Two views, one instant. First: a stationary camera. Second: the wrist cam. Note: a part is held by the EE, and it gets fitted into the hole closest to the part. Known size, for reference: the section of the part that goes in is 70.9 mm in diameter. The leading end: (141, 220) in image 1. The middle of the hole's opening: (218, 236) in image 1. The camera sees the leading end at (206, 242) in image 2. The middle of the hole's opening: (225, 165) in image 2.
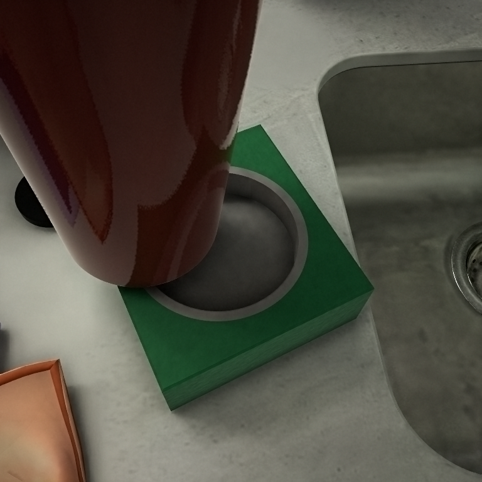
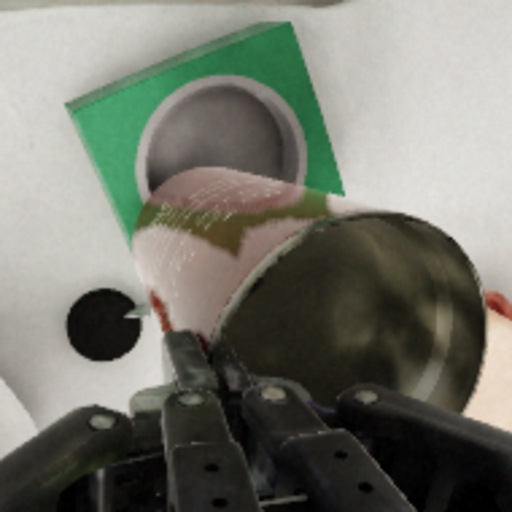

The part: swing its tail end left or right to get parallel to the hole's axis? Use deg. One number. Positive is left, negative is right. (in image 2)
-1
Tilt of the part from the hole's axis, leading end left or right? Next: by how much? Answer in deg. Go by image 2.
right, 1°
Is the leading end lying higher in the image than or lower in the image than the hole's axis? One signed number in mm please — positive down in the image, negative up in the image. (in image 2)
34.4
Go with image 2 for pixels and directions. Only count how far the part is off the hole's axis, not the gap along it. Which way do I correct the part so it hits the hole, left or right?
right
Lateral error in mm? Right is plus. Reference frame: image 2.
-7.7 mm
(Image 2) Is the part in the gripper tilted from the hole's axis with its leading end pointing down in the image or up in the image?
down
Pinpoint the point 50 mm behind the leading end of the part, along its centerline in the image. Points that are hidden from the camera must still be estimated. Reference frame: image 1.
(130, 144)
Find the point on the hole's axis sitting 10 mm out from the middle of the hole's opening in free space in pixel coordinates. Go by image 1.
(218, 224)
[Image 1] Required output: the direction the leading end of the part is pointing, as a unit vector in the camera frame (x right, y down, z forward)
[-0.08, 0.52, 0.85]
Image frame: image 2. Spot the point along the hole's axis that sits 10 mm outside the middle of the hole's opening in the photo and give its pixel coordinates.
(233, 170)
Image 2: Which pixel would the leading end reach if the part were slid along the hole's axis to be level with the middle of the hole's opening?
(204, 239)
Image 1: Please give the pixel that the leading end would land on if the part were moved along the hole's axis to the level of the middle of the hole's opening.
(142, 223)
